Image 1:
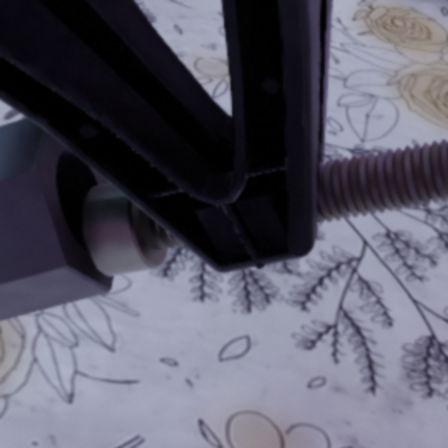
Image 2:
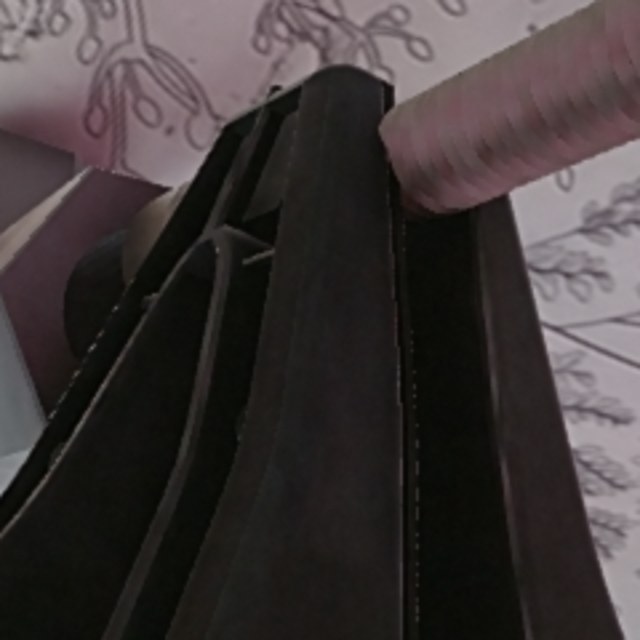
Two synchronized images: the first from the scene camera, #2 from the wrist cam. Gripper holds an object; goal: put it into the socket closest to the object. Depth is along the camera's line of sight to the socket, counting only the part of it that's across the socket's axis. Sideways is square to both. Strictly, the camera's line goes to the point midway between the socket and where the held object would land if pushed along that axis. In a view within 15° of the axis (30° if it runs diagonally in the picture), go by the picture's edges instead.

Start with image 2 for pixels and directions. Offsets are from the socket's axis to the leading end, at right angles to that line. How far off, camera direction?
4.5 mm too far from the camera.
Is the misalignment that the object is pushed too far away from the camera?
Yes
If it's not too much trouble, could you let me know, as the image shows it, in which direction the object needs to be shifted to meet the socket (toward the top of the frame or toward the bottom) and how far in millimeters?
Toward the bottom of the frame, 2.1 mm
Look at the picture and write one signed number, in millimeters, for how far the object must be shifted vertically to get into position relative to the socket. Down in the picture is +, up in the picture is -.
+2.1 mm
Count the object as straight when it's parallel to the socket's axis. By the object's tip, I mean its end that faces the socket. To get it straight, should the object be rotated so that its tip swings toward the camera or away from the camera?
Away from the camera
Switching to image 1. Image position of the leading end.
(100, 231)
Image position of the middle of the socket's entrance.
(82, 201)
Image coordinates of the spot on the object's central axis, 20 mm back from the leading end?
(229, 208)
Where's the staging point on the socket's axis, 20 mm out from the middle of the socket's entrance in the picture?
(209, 164)
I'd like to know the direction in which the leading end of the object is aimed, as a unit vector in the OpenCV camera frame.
[-0.92, 0.18, 0.34]
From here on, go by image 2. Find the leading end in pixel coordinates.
(186, 270)
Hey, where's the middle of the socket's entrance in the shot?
(149, 316)
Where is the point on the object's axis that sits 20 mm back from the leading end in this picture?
(319, 208)
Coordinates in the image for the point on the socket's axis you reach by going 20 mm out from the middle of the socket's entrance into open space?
(255, 267)
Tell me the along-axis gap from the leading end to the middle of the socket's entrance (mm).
1.1
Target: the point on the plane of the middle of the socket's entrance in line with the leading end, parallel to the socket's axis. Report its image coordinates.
(181, 273)
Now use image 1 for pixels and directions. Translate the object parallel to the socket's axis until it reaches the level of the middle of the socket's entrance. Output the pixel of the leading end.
(93, 233)
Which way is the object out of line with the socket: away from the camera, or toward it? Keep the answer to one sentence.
It is out of line away from the camera.
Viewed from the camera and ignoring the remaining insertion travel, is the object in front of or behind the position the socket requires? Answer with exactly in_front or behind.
behind
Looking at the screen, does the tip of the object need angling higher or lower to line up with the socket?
Lower
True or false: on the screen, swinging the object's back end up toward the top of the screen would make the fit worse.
False
